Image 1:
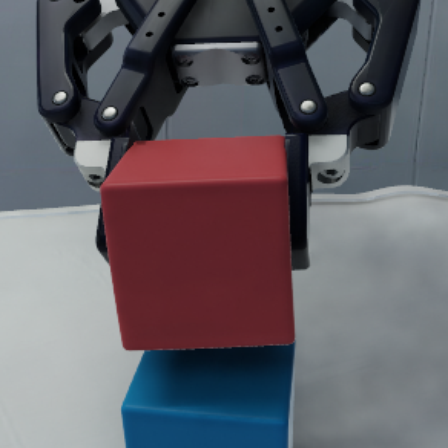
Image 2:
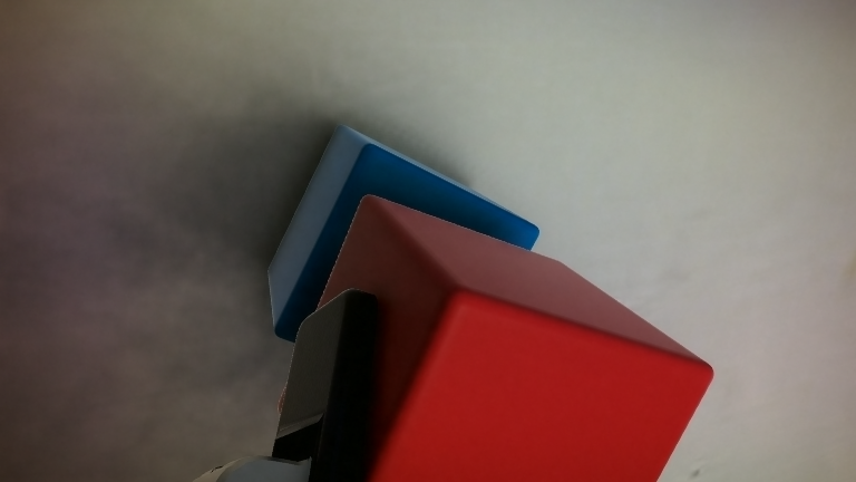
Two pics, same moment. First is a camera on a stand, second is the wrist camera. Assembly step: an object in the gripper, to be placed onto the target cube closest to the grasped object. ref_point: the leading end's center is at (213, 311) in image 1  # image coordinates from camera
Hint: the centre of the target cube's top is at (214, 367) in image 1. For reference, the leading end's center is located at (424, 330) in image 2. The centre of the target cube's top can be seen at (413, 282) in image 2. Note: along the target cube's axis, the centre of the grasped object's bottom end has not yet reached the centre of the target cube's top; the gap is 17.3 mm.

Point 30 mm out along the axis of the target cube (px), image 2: (450, 331)

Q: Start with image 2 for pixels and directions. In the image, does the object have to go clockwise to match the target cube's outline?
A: Yes.

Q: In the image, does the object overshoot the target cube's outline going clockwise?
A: No.
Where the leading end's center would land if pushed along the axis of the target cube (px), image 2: (405, 302)

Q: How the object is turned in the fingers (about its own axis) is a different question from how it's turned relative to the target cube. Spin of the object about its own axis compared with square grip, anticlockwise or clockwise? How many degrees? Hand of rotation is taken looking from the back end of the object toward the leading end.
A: 5° anticlockwise
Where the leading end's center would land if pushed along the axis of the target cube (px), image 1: (214, 358)
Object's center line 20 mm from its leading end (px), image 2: (458, 378)

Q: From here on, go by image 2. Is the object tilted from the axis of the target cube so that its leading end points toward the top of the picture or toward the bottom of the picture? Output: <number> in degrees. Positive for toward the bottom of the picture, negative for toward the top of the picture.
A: -4

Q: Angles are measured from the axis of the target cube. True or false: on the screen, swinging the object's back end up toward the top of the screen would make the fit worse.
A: False

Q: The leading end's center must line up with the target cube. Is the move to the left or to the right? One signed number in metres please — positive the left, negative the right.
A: -0.0019

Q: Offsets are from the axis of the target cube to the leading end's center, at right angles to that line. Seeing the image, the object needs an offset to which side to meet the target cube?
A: The right
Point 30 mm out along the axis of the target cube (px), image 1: (213, 283)
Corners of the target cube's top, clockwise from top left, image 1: (155, 322), (296, 333), (288, 421), (118, 406)
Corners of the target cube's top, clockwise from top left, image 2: (368, 141), (544, 231), (451, 402), (271, 337)
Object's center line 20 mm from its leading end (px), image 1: (207, 251)

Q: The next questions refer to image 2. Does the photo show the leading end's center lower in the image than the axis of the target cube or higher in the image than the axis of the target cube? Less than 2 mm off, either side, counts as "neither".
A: Lower

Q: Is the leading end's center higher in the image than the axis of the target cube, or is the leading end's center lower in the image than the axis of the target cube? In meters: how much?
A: 0.0051 m lower

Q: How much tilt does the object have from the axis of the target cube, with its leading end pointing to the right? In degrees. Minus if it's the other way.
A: -4

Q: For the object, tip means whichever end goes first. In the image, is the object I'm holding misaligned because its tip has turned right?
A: No

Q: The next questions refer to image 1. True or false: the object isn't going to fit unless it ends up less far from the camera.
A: True

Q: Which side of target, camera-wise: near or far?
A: Far.

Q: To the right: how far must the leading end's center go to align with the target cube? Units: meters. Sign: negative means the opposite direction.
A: -0.0002
